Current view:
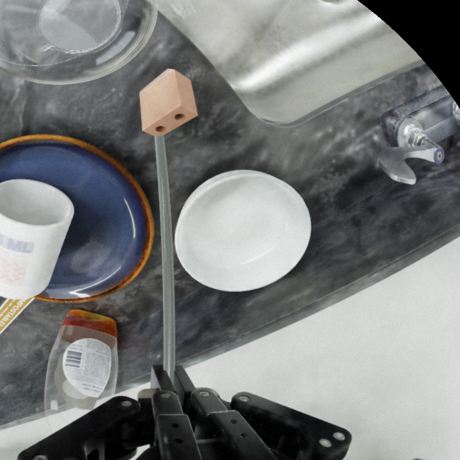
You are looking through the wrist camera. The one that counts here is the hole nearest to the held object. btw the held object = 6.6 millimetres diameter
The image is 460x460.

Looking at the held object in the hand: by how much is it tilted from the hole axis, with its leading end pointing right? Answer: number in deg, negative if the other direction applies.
0
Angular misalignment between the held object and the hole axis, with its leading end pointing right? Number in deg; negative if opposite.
0
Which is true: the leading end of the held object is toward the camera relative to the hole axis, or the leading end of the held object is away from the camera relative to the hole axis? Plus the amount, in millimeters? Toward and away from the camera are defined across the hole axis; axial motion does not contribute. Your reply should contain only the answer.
away, 6 mm
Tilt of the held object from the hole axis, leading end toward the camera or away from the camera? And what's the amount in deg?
away, 5°
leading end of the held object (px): (159, 137)
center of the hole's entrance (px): (160, 129)
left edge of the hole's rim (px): (155, 129)
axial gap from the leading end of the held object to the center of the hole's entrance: 3 mm
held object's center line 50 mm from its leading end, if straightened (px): (164, 198)
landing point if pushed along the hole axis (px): (158, 133)
